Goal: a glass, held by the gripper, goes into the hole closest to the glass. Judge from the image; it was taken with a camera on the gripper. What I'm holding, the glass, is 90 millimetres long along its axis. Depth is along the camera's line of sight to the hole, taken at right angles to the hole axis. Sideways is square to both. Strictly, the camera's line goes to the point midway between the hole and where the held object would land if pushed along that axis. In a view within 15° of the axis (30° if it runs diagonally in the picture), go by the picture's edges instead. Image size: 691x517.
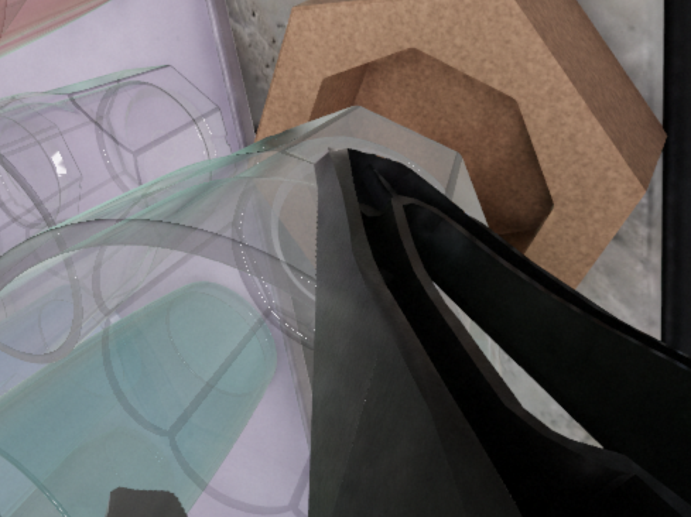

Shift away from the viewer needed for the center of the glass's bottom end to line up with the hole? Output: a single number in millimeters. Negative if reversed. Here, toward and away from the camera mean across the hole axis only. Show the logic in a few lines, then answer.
Leading end at (358, 236), hole at (412, 181)
Gap along the axis ≈ 28.2 mm
Pushed straight in, it lands at (404, 188)
Its miss has a component of 11.0 px away from the viewer
Scale that way ≈ 3.06 px/mm
Offset = 11.0 / 3.06 = 3.6 mm
So: -3.6

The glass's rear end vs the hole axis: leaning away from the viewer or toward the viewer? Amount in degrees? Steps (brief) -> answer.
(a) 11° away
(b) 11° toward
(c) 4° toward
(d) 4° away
If it were straight, the glass would be seen about 40° from end-on
It's seen about 29° from end-on
Its rear end leans 40 - 29 = 11° toward the viewer, so its leading end points away from the viewer
So: b
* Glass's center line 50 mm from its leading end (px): (287, 343)
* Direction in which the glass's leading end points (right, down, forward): [0.35, -0.35, 0.87]
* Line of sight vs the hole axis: 34°
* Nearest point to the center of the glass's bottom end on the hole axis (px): (366, 228)
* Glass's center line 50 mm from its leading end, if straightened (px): (242, 354)
